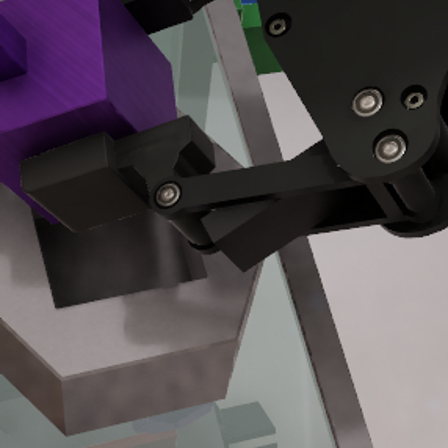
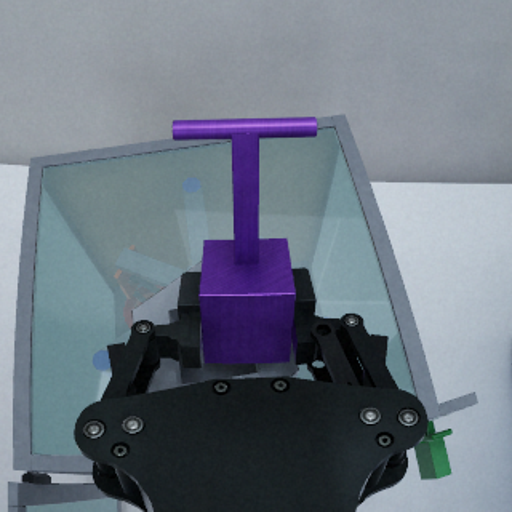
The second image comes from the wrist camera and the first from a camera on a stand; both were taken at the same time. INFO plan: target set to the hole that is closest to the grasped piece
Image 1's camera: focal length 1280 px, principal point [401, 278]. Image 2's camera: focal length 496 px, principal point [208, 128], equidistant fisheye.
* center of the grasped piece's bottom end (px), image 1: [112, 143]
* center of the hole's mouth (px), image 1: [115, 227]
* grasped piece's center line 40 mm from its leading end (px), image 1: [9, 37]
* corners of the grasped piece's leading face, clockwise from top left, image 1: [44, 105], [171, 63], [185, 184], [52, 225]
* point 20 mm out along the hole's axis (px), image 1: [115, 178]
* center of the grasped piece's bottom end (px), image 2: [246, 334]
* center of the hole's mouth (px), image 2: [212, 341]
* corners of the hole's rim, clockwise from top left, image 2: [168, 309], [245, 298], [259, 372], [176, 384]
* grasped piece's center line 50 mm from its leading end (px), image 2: [246, 225]
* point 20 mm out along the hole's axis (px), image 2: [208, 327]
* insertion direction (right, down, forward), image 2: [0.08, 0.64, 0.77]
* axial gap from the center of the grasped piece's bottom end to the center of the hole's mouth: 11.4 mm
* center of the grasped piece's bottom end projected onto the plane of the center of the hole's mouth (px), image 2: [246, 341]
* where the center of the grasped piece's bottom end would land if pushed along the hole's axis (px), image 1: [112, 172]
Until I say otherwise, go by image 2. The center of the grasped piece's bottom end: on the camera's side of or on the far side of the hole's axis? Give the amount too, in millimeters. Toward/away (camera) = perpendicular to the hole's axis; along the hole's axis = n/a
camera's side, 2.5 mm
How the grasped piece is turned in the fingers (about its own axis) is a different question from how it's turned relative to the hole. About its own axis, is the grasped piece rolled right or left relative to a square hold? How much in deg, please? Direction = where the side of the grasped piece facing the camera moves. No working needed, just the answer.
left, 1.3°
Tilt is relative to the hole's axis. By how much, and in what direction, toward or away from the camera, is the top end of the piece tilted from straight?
27.1° away from the camera
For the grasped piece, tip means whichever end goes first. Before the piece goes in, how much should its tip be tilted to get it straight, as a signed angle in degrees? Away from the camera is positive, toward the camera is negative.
+27.1°
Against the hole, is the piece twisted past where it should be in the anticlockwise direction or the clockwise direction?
clockwise
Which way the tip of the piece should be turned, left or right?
It should be turned to the right.
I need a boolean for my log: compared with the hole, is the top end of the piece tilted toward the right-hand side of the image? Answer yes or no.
yes
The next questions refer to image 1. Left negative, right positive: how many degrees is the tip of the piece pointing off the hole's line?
27.4°
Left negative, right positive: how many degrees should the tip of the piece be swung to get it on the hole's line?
-27.4°
